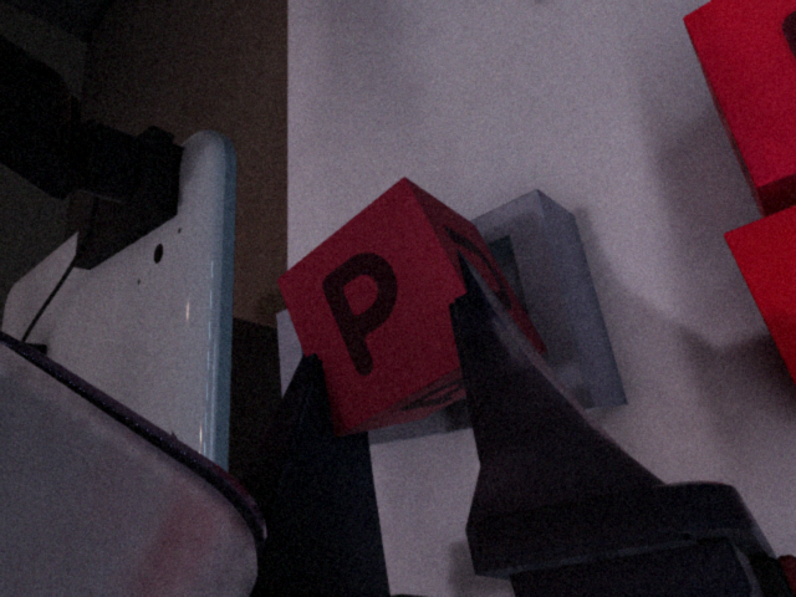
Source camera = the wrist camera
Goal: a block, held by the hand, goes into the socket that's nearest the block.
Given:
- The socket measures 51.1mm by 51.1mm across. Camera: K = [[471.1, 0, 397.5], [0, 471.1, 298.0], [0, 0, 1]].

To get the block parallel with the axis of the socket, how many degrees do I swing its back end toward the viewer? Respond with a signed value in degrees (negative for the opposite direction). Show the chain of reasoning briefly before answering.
If it were straight, the block would be seen about 35° from end-on
It's seen about 25° from end-on
Its back end leans 35 - 25 = 10° toward the viewer, so its leading end points away from the viewer
Answer: -10
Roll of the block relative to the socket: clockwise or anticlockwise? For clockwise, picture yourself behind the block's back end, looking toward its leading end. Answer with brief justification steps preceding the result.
Across its leading end, its midline runs from (419, 263) to (482, 387)
Matched to the socket, that would run from (434, 255) to (464, 393)
So it's rolled about 15° anticlockwise
Answer: anticlockwise
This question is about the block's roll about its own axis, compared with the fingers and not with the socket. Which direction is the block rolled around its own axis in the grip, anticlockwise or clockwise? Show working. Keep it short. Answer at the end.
Across its leading end, its midline runs from (419, 263) to (482, 387)
Square in the fingers, that would run from (427, 258) to (472, 391)
So it's rolled about 8° anticlockwise
Answer: anticlockwise
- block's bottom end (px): (448, 322)
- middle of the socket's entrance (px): (462, 325)
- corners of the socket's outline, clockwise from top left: (399, 282), (509, 234), (544, 381), (418, 408)
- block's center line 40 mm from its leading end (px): (388, 311)
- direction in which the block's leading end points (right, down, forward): [0.51, 0.12, 0.85]
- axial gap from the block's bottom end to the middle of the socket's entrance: 9.3 mm
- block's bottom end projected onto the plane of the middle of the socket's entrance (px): (463, 324)
